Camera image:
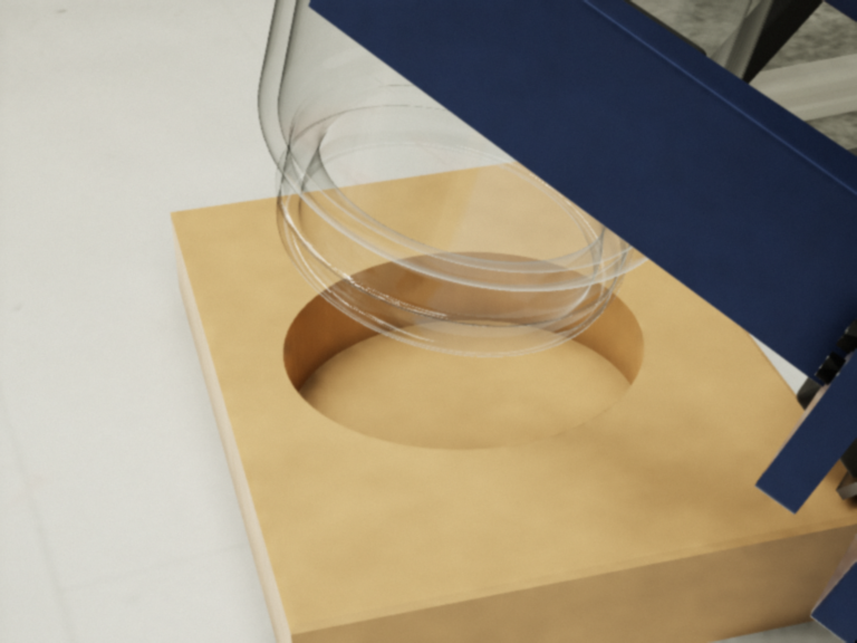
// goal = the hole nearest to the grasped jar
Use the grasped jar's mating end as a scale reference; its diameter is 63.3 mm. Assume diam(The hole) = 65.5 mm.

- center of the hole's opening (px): [463, 342]
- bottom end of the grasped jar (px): [445, 242]
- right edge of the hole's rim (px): [643, 337]
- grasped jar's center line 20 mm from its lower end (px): [472, 152]
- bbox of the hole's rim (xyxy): [283, 251, 643, 449]
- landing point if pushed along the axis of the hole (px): [448, 339]

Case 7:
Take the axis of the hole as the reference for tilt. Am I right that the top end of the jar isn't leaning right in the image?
No

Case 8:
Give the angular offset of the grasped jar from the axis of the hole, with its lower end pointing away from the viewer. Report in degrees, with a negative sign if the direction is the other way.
8

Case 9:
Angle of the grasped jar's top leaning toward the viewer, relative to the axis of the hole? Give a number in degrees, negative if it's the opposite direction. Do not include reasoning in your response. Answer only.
8

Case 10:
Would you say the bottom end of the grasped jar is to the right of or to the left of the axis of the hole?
left

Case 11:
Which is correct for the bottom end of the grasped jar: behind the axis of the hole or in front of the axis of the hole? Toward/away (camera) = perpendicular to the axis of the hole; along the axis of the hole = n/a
behind
